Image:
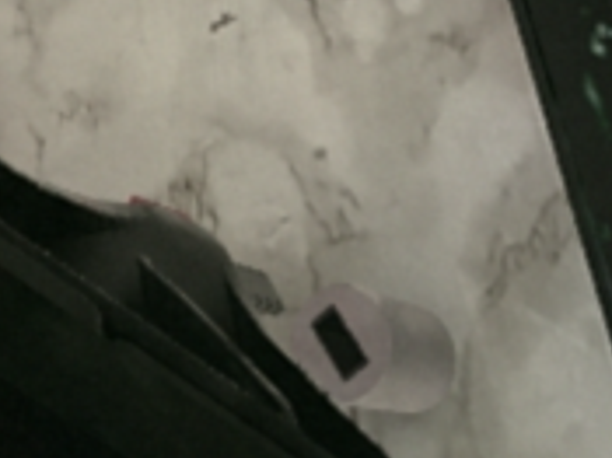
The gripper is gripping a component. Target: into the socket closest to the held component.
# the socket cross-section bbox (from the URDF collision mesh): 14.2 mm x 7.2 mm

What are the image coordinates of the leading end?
[277, 295]

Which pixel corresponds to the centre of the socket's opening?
[338, 342]

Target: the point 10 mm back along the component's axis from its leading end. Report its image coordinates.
[252, 289]

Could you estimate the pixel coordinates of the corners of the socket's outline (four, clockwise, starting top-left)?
[313, 326], [334, 308], [365, 359], [343, 377]

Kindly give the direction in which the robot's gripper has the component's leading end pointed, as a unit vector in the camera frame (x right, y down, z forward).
[0.59, 0.35, 0.73]

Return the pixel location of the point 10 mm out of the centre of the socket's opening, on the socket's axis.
[317, 338]

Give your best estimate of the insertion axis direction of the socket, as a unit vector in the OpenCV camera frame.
[0.61, 0.34, 0.72]

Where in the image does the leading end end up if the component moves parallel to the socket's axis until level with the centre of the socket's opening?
[350, 314]

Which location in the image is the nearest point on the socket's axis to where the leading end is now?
[264, 326]

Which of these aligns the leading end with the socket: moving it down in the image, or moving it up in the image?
Down

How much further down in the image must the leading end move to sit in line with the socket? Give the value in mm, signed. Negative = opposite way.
7

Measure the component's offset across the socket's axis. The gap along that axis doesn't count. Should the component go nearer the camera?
No

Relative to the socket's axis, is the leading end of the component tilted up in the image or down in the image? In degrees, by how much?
0°

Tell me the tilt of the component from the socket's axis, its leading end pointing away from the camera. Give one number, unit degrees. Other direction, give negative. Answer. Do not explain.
1
